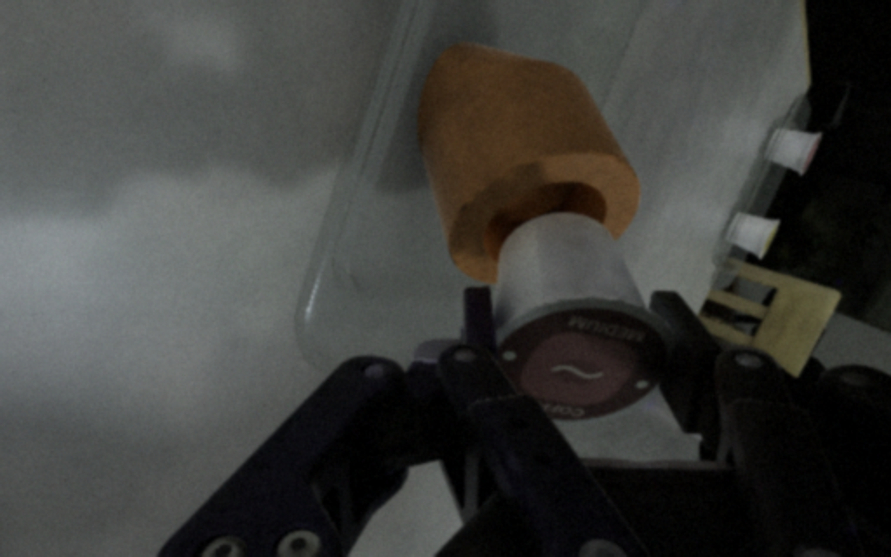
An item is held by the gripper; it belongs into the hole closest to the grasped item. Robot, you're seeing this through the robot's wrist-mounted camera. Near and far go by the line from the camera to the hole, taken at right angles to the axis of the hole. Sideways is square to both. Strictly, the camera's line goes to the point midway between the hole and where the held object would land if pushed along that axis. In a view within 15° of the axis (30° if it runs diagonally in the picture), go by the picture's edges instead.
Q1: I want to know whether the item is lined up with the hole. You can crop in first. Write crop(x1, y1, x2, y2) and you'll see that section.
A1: crop(400, 90, 780, 470)
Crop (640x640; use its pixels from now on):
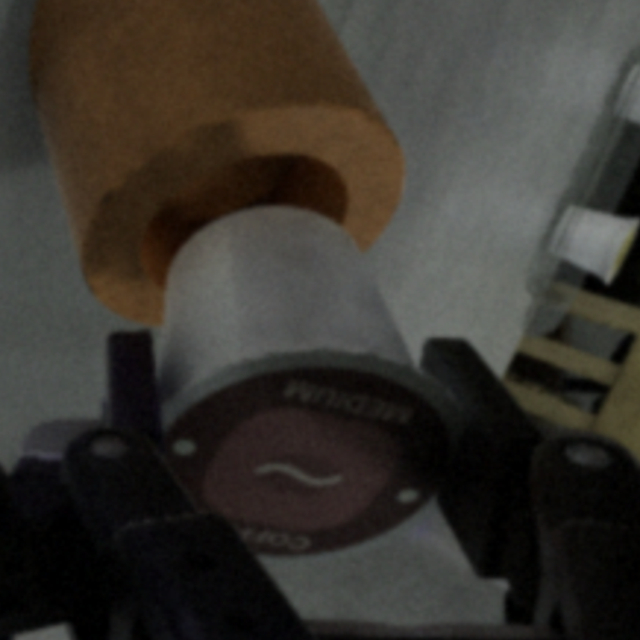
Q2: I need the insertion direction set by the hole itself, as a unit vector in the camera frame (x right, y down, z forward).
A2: [-0.22, -0.80, 0.56]
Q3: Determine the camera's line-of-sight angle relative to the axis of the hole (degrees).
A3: 54°
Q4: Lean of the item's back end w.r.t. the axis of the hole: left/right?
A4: Left
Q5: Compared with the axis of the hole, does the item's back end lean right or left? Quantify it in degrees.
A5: Left, 8°
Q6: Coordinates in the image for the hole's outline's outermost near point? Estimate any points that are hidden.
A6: [218, 168]
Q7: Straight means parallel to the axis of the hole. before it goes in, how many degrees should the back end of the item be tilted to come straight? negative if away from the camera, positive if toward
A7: -17°
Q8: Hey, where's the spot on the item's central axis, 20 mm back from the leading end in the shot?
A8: [278, 361]
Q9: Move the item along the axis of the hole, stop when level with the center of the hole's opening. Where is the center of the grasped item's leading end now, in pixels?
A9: [242, 231]
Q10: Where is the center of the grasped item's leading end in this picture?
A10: [264, 284]
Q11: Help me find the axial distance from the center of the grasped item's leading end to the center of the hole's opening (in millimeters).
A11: 13.1 mm
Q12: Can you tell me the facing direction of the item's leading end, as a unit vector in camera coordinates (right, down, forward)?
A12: [0.02, -0.67, 0.74]
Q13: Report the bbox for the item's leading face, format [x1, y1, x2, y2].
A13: [165, 204, 364, 355]
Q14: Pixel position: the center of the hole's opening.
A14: [244, 231]
